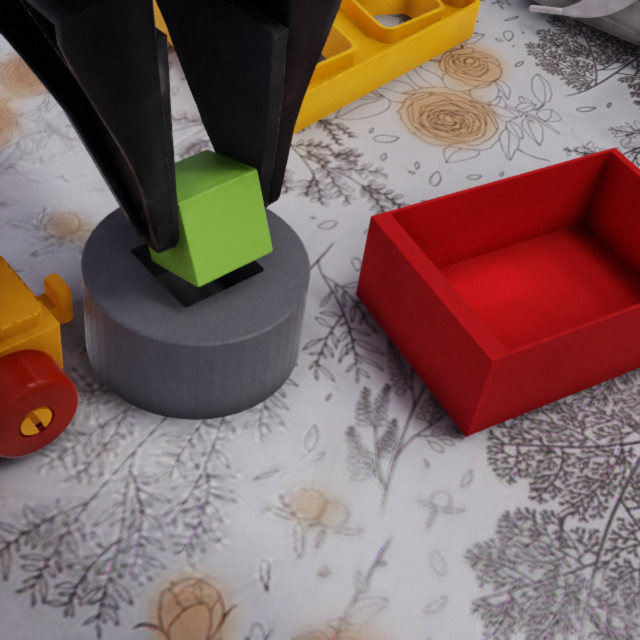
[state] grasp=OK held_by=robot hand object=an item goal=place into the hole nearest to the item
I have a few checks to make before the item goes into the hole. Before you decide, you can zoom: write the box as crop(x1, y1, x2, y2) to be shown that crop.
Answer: crop(100, 130, 370, 400)
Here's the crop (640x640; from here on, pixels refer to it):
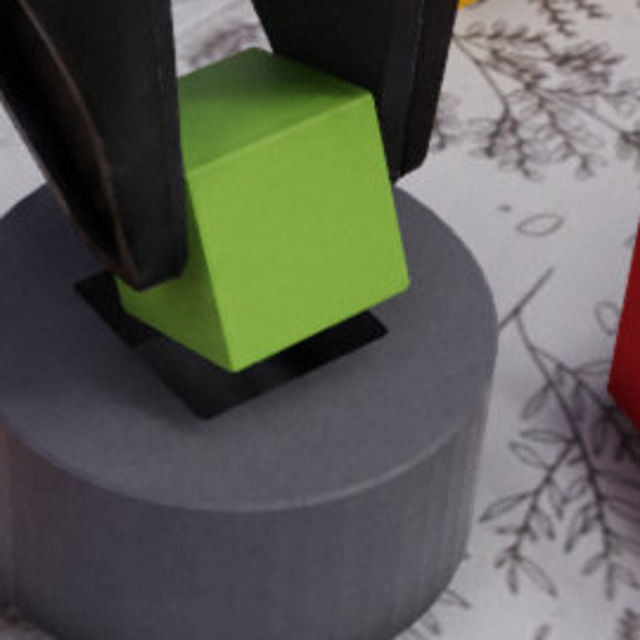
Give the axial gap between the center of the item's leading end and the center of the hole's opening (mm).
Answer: 6
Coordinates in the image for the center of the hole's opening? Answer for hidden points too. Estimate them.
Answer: (231,309)
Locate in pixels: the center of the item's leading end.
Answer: (266,301)
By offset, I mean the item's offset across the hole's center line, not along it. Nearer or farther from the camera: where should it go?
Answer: farther
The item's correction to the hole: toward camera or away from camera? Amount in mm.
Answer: Away from camera, 5 mm.
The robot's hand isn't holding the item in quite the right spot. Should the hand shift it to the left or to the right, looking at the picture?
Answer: It should shift it to the left.
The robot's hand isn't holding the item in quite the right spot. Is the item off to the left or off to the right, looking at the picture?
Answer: It's off to the right.
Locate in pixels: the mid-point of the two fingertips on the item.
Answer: (205,167)
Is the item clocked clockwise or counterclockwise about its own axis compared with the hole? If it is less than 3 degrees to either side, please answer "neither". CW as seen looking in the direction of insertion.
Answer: neither
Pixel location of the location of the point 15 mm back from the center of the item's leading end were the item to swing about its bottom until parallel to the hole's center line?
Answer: (271,203)
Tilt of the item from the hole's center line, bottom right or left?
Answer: Right
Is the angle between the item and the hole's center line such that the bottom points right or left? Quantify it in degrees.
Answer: 14 degrees right
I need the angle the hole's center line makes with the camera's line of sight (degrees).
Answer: 47
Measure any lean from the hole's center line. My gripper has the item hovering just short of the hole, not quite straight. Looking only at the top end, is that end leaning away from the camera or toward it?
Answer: Away from the camera.
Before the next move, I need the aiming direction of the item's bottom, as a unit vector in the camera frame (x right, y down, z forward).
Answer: [0.15, 0.85, 0.51]
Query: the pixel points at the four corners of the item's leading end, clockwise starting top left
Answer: (121,312), (295,232), (413,289), (233,377)
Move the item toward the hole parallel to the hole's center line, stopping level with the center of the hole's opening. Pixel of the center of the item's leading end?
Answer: (264,337)
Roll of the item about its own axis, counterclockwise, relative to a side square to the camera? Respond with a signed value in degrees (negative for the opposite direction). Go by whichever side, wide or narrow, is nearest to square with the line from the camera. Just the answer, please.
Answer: 27
